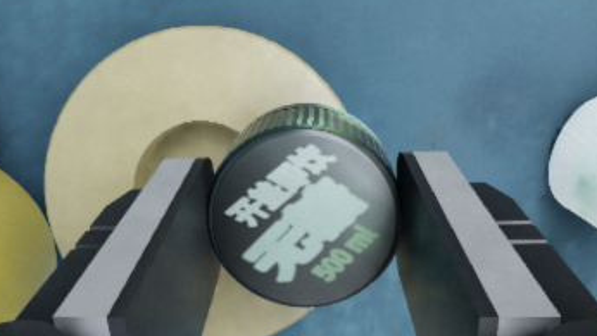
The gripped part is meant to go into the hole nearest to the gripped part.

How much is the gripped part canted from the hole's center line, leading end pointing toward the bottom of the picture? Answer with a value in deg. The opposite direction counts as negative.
-9
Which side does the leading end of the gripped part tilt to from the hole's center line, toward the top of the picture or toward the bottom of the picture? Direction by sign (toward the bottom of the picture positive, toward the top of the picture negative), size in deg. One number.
-9
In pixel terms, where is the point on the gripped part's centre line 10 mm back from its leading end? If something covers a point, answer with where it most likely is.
[305, 207]
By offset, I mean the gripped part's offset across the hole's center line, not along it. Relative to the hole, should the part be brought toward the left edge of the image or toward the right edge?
It should be brought toward the left edge.
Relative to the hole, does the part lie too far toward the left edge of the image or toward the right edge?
It lies too far toward the right edge.
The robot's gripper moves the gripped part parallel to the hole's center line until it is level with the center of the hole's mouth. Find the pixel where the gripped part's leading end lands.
[306, 162]
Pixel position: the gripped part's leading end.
[306, 184]
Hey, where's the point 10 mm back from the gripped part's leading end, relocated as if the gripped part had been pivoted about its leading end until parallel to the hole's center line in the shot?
[306, 197]
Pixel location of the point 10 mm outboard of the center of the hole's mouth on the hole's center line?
[191, 200]
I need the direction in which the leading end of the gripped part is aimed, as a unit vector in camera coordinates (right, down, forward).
[0.07, -0.21, 0.98]
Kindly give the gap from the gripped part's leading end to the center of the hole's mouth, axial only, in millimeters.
22.8
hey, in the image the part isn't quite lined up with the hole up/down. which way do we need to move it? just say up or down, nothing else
down
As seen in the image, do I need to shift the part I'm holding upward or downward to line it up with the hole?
downward
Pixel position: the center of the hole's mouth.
[201, 189]
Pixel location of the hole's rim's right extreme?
[270, 190]
